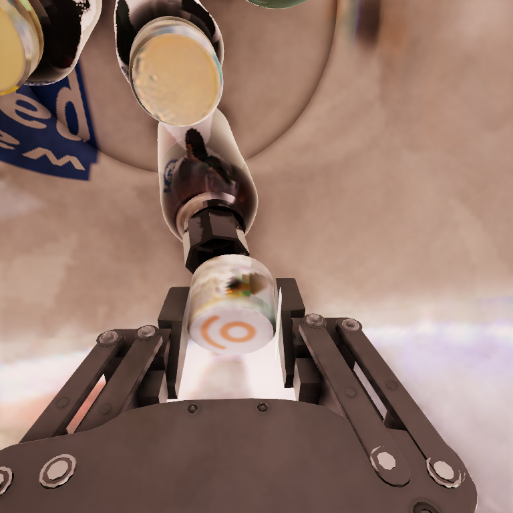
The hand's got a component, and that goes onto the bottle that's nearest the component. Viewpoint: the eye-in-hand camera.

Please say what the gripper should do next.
Tilt the component's back end 10° to the right, pivoting on its leading end. Shift the component 4.0 mm to the left. Then guide it straight on.

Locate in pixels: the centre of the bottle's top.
(217, 260)

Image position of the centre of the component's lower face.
(233, 285)

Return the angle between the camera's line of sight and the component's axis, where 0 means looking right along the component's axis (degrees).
48°

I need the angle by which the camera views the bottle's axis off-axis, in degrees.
43°

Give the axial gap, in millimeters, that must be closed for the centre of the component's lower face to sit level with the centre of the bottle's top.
14.7 mm

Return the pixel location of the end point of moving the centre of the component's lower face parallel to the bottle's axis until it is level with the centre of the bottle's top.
(227, 259)
